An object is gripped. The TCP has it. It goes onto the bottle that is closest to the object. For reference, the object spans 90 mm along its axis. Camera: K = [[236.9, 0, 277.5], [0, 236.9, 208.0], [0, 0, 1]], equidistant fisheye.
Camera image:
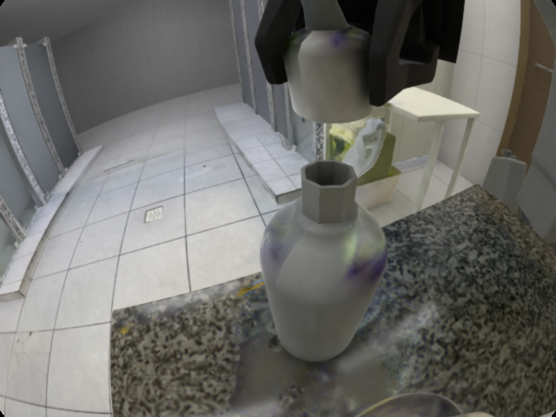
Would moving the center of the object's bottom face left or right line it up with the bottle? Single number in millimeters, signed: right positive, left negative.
-1.2
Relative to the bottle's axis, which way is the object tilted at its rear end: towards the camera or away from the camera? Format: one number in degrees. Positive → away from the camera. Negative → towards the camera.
-14
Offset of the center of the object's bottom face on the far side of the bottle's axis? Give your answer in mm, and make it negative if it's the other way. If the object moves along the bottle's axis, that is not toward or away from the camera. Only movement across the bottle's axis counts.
1.4
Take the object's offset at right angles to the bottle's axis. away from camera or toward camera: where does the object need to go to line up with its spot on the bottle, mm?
toward camera, 1.4 mm
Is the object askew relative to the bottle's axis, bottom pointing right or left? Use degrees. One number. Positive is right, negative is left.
3
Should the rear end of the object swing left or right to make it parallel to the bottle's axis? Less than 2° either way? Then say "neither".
Right
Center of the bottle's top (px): (328, 172)
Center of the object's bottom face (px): (333, 101)
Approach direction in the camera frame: [0.08, 0.77, 0.63]
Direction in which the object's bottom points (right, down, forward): [0.18, 0.60, 0.78]
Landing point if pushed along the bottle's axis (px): (332, 170)
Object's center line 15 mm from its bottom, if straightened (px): (333, 52)
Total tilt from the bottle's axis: 14°
